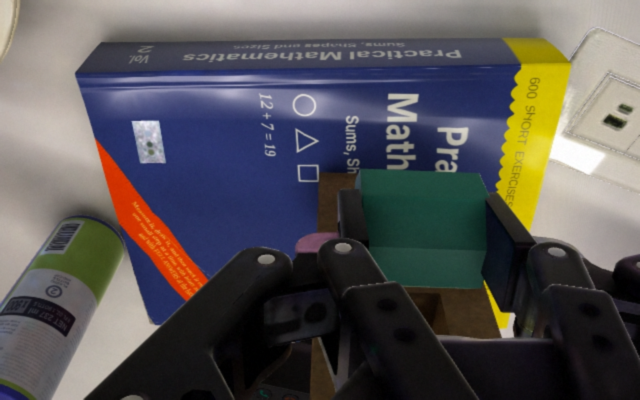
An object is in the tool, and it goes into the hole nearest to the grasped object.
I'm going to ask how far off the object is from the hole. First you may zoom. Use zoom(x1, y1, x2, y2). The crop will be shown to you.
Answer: zoom(270, 120, 550, 400)
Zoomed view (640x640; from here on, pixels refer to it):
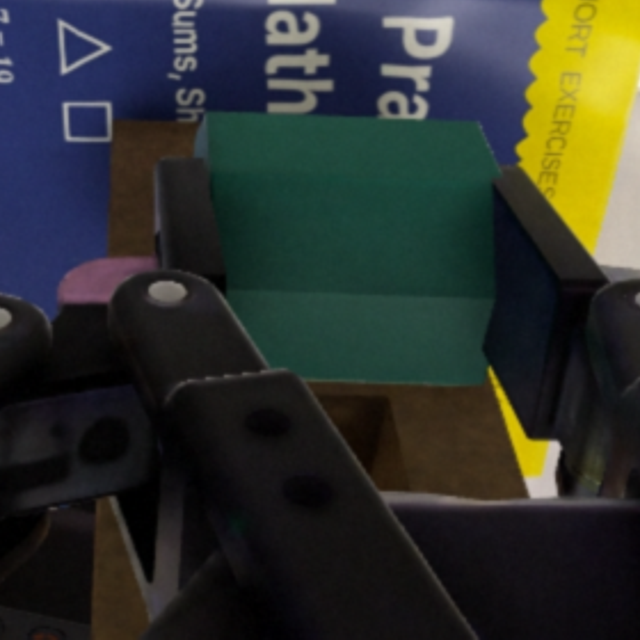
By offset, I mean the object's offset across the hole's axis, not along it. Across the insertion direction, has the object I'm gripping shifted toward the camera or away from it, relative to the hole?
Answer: It has shifted away from the camera.
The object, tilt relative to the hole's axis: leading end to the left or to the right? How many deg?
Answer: 1 degree left
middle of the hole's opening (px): (280, 482)
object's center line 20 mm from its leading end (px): (332, 245)
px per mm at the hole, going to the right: 6.3
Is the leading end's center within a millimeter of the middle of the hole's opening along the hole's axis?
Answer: no
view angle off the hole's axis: 41 degrees
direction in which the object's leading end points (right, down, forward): [-0.04, 0.82, 0.57]
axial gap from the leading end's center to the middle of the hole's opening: 22.2 mm
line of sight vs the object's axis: 48 degrees
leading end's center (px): (314, 345)
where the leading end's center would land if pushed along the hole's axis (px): (298, 442)
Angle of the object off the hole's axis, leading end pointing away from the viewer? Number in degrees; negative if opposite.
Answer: -1
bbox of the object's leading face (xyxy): [185, 302, 453, 392]
